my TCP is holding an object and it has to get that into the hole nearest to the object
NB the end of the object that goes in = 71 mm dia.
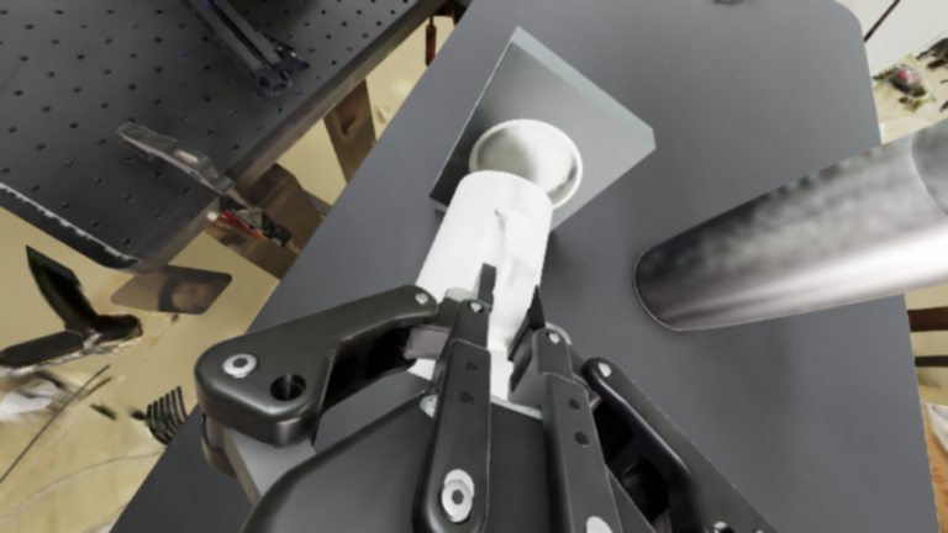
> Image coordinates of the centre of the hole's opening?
[523, 173]
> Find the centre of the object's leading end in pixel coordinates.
[504, 199]
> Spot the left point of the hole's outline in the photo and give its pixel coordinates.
[473, 163]
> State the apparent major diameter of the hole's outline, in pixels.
104
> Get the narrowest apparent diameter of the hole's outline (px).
87
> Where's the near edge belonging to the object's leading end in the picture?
[509, 172]
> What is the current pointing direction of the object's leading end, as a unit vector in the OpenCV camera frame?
[0.29, -0.92, 0.26]
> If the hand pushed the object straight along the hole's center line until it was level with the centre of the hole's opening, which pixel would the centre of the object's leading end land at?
[508, 186]
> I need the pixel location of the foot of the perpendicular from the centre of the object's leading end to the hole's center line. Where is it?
[520, 187]
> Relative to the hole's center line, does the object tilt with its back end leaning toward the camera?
no
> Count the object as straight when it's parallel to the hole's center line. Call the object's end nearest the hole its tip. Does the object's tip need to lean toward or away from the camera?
It needs to lean away from the camera.
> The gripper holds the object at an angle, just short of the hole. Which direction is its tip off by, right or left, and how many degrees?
Right, 3 degrees
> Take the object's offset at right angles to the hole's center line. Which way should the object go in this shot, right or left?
It should go right.
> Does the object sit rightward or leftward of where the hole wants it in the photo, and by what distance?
Leftward, 8.4 mm
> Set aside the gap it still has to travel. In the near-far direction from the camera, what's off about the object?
It's too far from the camera.
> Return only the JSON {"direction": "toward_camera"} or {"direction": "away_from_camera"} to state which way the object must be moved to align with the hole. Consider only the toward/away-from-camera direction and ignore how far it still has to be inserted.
{"direction": "toward_camera"}
